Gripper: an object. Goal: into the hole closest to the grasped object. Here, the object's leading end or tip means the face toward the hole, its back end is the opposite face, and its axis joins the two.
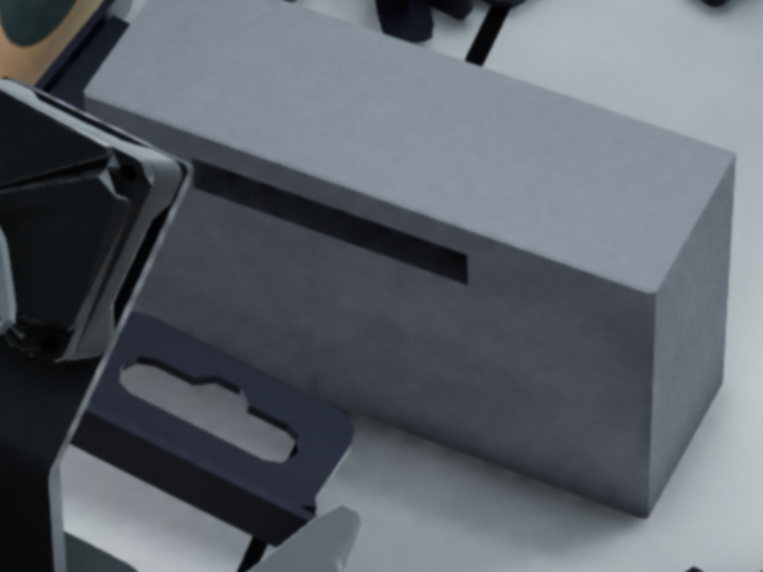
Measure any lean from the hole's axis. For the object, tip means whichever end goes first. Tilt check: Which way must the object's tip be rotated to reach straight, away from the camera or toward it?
The tip must be rotated 6.4° toward the camera.

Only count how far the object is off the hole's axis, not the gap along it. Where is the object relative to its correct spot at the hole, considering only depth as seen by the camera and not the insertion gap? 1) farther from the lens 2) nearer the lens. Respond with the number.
1

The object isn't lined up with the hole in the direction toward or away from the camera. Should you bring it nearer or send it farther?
Nearer

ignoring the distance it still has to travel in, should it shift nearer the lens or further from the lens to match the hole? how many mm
nearer the lens, 3.0 mm

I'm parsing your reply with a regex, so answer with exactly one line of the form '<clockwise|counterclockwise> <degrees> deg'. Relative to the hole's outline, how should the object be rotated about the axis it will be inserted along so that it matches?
counterclockwise 9.5 deg
